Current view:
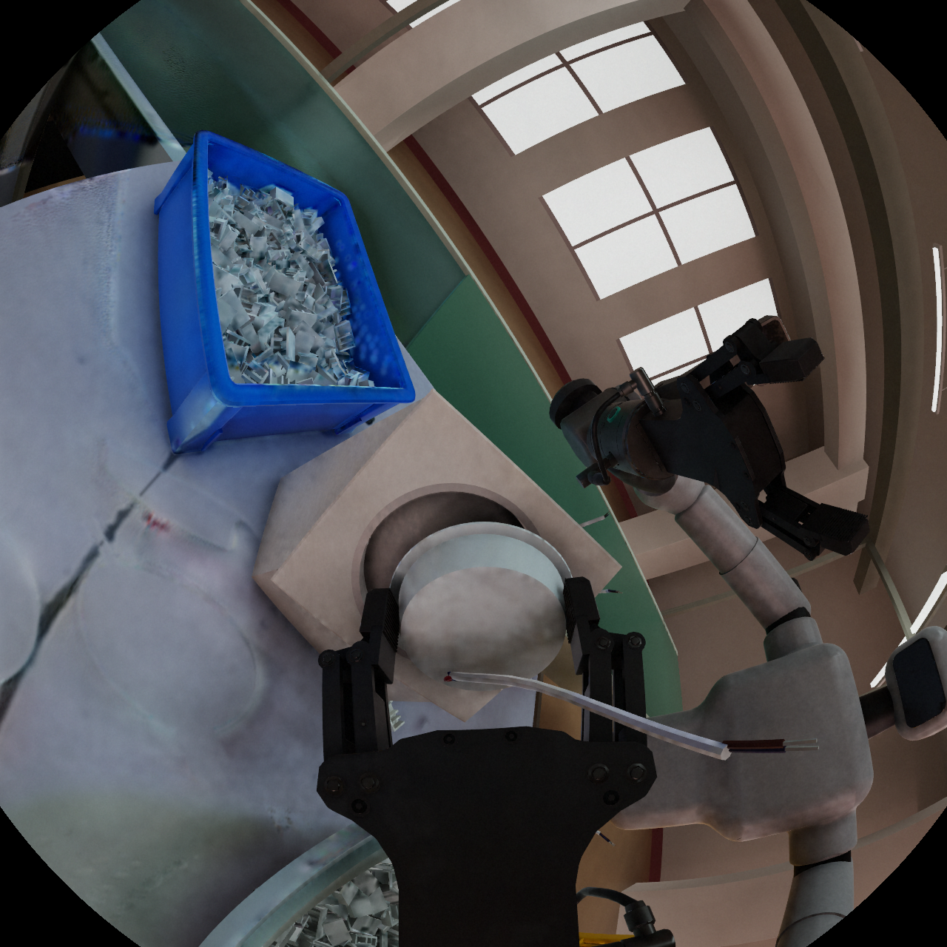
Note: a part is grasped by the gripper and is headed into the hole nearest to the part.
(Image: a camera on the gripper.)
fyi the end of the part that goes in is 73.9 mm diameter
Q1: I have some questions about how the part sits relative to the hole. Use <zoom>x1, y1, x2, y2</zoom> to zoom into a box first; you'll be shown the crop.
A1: <zoom>210, 387, 770, 947</zoom>
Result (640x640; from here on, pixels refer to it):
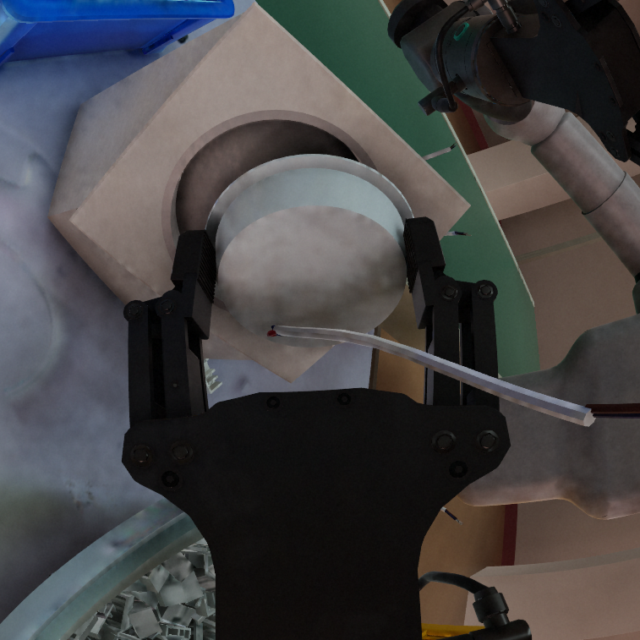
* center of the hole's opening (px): (275, 224)

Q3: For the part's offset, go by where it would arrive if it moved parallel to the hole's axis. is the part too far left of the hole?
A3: no

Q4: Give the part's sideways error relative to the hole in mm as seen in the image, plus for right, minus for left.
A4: +10 mm
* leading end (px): (310, 248)
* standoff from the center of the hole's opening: 9 mm
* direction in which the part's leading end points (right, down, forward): [-0.01, -0.29, 0.96]
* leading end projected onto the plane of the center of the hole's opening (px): (307, 239)

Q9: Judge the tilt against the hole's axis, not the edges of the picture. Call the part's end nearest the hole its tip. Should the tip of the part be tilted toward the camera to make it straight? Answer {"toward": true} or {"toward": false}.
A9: {"toward": false}

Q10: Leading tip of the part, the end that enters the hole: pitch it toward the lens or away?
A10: Away

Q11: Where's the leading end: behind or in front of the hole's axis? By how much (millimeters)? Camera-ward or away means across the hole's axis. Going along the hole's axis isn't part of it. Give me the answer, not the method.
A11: 9 mm behind

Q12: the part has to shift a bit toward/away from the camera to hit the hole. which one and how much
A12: toward, 9 mm
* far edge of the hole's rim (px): (297, 310)
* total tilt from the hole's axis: 13 degrees
